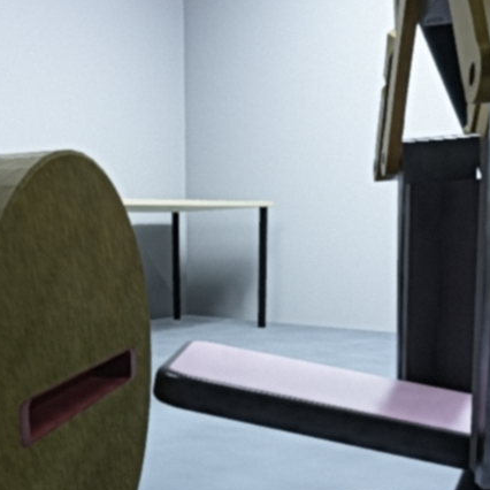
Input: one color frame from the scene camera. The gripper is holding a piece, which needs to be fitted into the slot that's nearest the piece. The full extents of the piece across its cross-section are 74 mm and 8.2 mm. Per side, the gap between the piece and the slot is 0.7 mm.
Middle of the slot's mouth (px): (89, 387)
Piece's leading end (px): (169, 364)
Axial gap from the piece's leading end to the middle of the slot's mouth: 20 mm
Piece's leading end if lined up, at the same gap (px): (160, 390)
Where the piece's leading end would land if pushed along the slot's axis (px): (101, 362)
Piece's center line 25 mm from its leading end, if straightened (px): (259, 367)

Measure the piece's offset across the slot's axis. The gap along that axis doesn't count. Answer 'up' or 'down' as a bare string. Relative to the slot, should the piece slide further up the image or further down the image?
down

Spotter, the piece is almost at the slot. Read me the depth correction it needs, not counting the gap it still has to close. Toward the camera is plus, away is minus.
+9 mm

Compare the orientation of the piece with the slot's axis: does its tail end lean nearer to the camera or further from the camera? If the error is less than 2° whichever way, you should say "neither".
Further

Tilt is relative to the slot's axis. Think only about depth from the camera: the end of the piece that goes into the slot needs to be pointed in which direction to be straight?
Away from the camera

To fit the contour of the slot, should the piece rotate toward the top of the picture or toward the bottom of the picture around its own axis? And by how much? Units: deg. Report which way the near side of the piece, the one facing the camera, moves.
3° down
